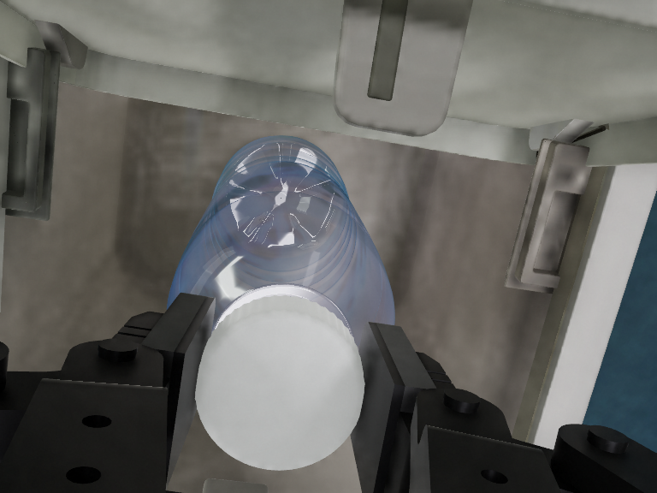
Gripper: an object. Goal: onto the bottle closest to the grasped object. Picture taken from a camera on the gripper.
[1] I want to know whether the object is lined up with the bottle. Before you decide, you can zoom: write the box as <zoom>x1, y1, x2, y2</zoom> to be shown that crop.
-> <zoom>120, 180, 400, 460</zoom>
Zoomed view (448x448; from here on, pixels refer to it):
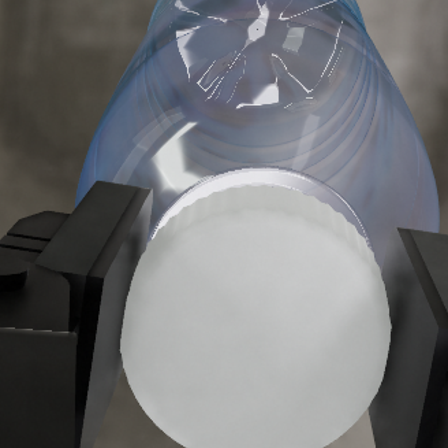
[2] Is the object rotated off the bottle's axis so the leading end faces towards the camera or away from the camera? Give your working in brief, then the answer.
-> Leading end at [258, 308]
10 mm back along its center line: [256, 340]
If it were straight, that would be at [258, 349]
The difference has a component of 8.7 px towards the camera
At about 7.86 px/mm, that's 8.7 / 7.86 = 1.1 mm
Its tail end leans asin(1.1 / 10) = 6° that way, so its leading end points away from the camera
Answer: away
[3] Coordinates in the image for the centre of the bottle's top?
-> [259, 278]
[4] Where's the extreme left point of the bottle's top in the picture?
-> [139, 281]
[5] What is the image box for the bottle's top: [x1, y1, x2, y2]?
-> [140, 167, 375, 383]
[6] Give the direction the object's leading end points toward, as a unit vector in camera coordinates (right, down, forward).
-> [-0.05, -0.18, 0.98]
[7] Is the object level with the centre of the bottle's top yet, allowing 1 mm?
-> no
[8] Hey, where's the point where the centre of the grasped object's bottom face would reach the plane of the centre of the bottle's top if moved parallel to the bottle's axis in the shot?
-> [257, 279]
